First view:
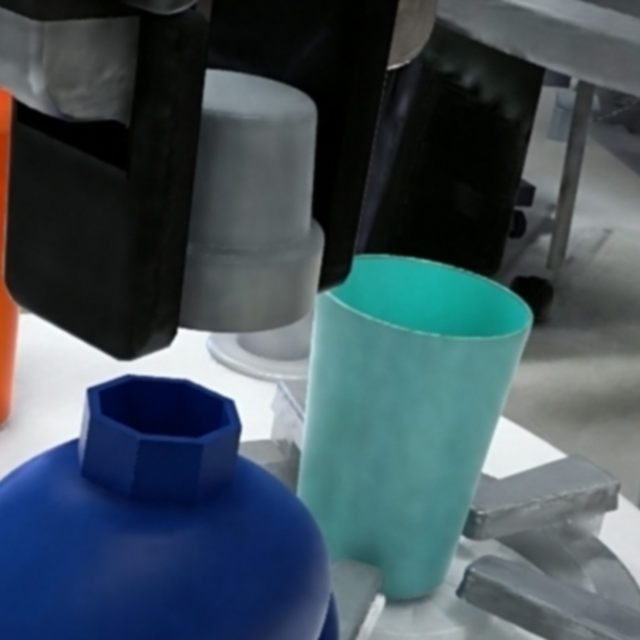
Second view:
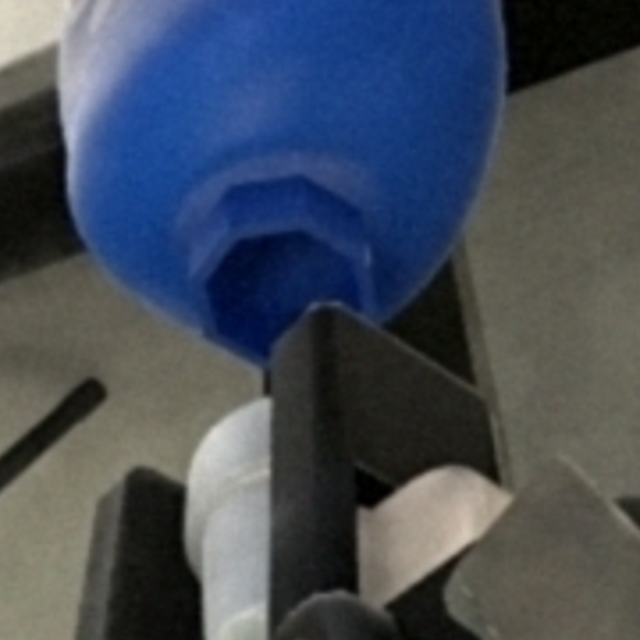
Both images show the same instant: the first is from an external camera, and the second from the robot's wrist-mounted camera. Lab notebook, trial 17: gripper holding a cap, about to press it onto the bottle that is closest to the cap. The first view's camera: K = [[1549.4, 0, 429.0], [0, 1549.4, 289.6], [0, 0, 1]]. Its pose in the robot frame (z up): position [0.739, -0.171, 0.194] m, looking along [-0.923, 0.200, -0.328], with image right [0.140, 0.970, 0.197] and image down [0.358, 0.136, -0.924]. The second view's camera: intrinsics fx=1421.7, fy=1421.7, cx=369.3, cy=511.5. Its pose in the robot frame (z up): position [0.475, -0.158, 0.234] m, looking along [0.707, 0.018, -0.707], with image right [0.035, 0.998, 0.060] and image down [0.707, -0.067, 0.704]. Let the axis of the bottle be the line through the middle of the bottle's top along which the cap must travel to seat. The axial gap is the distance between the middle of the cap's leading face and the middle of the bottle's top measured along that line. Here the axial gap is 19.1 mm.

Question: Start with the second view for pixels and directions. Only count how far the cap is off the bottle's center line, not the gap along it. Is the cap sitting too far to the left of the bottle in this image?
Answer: No
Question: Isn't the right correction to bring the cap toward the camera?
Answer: Yes
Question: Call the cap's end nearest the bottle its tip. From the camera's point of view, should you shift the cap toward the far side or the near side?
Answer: The near side
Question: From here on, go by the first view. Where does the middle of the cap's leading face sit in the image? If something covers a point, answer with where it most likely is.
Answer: (205, 291)
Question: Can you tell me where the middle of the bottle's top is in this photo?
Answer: (164, 407)
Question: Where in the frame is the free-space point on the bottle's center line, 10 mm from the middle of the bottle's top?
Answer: (175, 332)
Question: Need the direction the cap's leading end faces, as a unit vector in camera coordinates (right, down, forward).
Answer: [-0.17, 0.93, 0.34]
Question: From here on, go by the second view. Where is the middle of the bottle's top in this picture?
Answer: (284, 297)
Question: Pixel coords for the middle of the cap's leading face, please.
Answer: (315, 483)
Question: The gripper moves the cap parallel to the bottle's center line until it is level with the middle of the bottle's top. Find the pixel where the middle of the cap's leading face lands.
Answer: (310, 362)
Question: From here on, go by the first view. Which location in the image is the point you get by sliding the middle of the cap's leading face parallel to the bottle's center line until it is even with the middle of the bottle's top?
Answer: (181, 441)
